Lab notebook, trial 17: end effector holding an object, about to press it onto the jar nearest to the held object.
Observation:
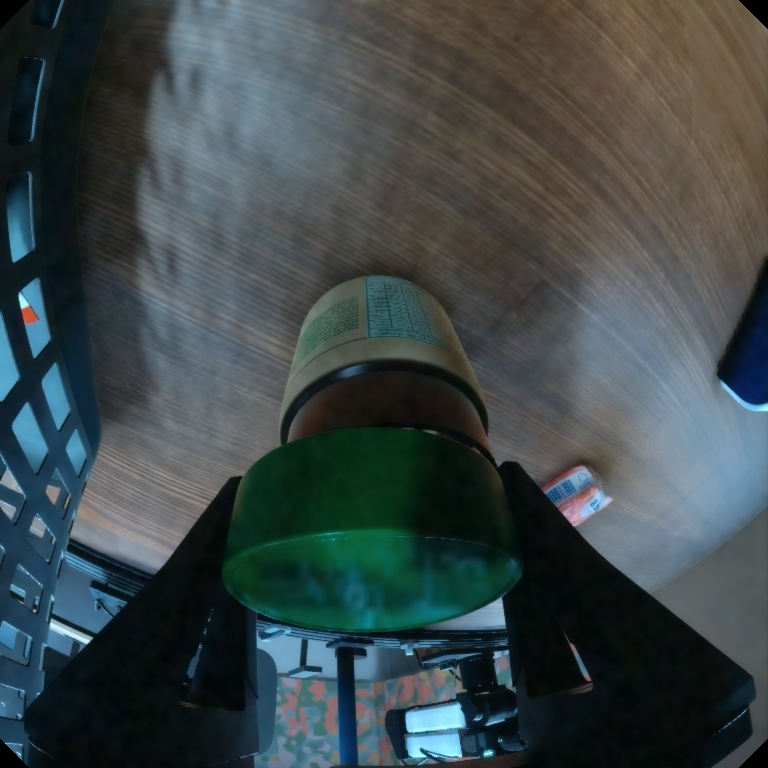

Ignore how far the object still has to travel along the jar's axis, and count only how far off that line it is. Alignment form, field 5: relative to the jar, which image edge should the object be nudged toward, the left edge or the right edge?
Right edge
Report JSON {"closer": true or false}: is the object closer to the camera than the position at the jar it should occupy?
{"closer": true}
